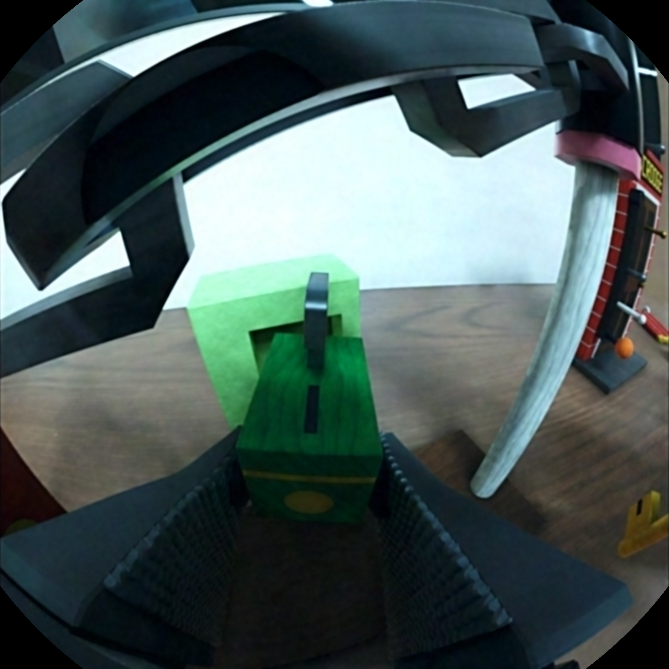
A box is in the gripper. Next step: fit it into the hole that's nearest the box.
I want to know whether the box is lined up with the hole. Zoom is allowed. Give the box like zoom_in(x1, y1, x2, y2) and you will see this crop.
zoom_in(180, 230, 500, 550)
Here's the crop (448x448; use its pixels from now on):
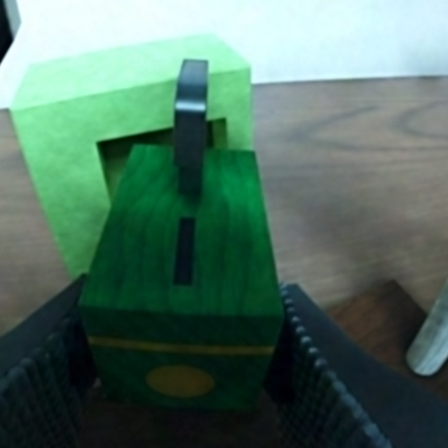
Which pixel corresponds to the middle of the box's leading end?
(192, 200)
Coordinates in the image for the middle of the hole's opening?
(170, 186)
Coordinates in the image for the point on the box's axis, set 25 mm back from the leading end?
(187, 262)
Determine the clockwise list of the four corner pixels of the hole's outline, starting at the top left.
(95, 141), (226, 116), (231, 221), (122, 245)
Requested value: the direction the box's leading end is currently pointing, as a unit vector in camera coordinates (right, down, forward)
[-0.01, -0.46, 0.89]
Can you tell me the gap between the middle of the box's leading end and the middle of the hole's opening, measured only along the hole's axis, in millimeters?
7.2
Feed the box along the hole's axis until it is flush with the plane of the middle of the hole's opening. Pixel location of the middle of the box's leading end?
(186, 185)
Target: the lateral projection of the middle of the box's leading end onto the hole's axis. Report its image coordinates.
(174, 201)
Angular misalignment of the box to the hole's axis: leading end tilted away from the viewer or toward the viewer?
away
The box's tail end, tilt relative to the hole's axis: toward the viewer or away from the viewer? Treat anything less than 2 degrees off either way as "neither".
toward
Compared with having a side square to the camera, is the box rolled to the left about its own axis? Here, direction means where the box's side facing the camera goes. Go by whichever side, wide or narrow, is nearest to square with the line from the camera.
yes
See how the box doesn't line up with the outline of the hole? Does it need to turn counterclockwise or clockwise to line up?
counterclockwise
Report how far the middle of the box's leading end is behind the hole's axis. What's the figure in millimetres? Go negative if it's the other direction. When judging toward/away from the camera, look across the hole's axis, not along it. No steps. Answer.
1.9
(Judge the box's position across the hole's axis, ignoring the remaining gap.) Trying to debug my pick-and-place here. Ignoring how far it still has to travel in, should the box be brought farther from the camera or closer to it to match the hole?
Closer
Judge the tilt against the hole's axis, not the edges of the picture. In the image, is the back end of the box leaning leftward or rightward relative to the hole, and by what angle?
Leftward, 15°
